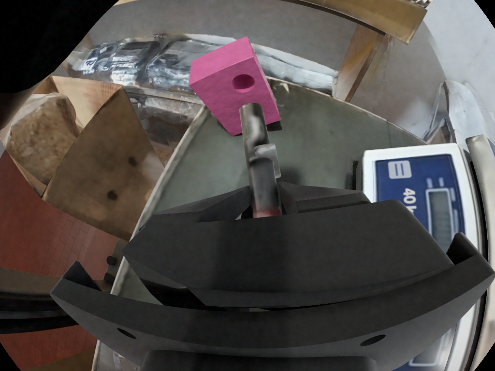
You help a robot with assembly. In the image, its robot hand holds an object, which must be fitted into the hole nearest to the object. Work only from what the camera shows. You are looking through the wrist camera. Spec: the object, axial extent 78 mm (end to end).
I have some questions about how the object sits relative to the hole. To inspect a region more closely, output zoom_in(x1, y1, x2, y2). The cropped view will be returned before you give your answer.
zoom_in(150, 50, 330, 230)
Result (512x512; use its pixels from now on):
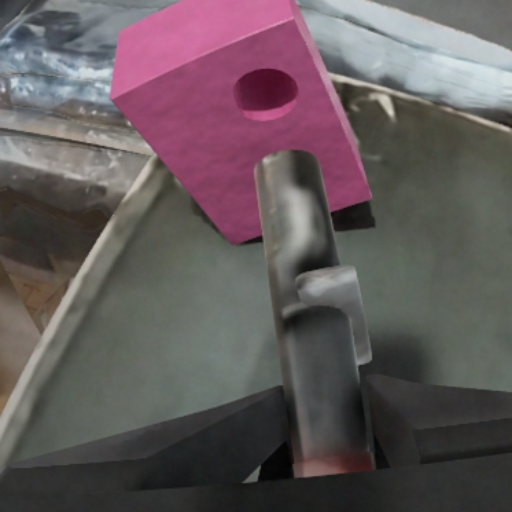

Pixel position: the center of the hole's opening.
x=265, y=95

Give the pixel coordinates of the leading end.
x=286, y=167

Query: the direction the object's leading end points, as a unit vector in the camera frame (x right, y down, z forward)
[-0.13, -0.96, 0.24]

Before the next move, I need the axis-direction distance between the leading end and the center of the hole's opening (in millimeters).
29.8 mm

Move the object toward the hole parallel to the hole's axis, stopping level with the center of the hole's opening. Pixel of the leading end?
x=272, y=94

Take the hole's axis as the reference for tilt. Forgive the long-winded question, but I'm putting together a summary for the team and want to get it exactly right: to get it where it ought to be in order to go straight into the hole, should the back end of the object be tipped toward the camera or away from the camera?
Toward

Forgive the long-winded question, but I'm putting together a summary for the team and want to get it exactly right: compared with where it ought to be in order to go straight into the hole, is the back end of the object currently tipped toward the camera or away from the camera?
Away

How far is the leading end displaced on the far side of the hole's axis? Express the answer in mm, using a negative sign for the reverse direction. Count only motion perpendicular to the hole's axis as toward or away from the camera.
0.3
